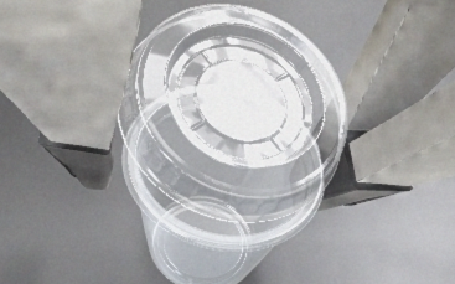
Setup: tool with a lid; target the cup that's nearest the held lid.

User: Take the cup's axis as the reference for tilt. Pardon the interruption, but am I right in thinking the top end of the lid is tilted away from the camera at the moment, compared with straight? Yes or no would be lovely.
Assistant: No
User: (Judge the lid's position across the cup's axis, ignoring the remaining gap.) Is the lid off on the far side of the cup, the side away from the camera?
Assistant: Yes
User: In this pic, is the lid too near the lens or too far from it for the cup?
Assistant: Too far
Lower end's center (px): (234, 111)
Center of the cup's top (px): (227, 157)
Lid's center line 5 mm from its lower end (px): (242, 98)
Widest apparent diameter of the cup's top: 208 px
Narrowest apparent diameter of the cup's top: 162 px
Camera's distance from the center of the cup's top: 14.1 cm
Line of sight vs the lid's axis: 35 deg
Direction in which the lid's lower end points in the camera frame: [-0.31, 0.48, 0.82]
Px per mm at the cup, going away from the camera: 3.7
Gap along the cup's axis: 11.8 mm
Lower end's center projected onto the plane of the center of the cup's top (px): (225, 147)
